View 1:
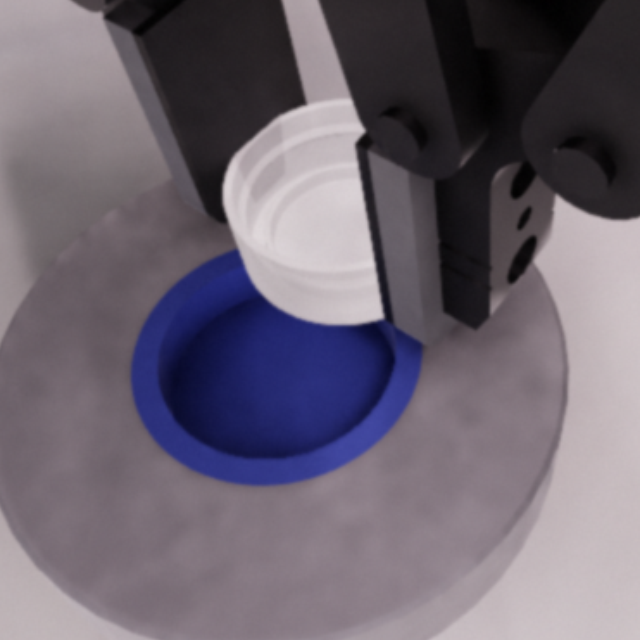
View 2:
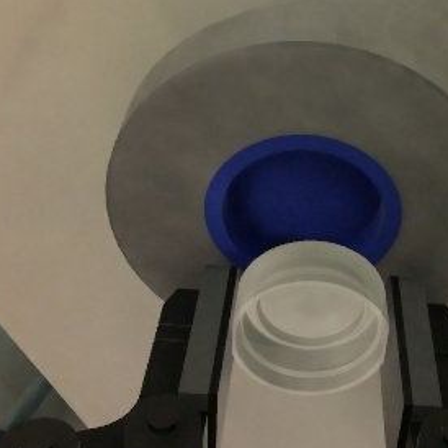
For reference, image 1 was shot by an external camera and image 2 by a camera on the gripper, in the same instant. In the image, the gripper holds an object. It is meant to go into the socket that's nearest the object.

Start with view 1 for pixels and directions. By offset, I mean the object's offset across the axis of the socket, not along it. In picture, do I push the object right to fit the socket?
No
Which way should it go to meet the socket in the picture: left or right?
Left
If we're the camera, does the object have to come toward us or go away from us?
toward us
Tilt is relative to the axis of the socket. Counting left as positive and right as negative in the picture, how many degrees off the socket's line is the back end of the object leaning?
2°
